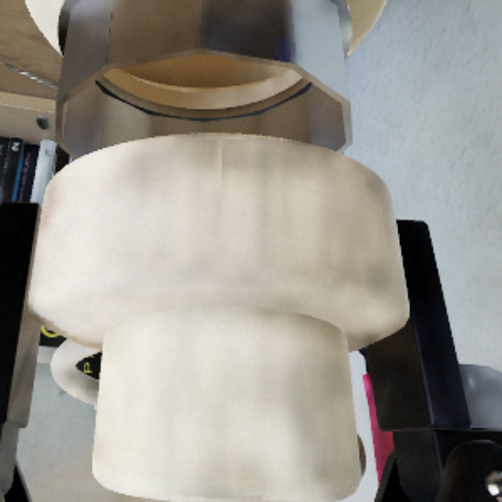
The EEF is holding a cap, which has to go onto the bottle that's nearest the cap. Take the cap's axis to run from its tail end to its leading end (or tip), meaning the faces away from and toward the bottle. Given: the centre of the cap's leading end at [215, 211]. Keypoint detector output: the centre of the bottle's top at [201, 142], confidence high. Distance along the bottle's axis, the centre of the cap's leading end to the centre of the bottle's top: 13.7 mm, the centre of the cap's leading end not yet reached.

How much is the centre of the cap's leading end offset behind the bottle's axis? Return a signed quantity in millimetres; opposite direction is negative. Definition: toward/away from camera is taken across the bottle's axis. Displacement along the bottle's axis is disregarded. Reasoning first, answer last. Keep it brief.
Leading end at [215, 211], bottle at [201, 142]
Gap along the axis ≈ 13.7 mm
Pushed straight on, it lands at [214, 153]
Its miss has a component of 11.5 px away from the viewer
Scale that way ≈ 2.16 px/mm
Offset = 11.5 / 2.16 = 5.3 mm
Final answer: 5.3
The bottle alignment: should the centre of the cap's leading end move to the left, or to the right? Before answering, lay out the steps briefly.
Leading end at [215, 211], bottle at [201, 142]
Gap along the axis ≈ 13.7 mm
Pushed straight on, it lands at [214, 153]
Its miss has a component of 13.4 px to the right
Scale that way ≈ 4.56 px/mm
Offset = 13.4 / 4.56 = 2.9 mm
Final answer: left
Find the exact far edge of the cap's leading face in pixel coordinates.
[213, 256]
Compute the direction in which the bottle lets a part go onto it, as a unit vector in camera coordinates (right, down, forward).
[0.02, -0.89, 0.46]
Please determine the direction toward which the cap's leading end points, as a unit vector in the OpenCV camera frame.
[0.03, -0.90, 0.44]
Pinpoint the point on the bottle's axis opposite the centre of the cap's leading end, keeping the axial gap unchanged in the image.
[200, 201]
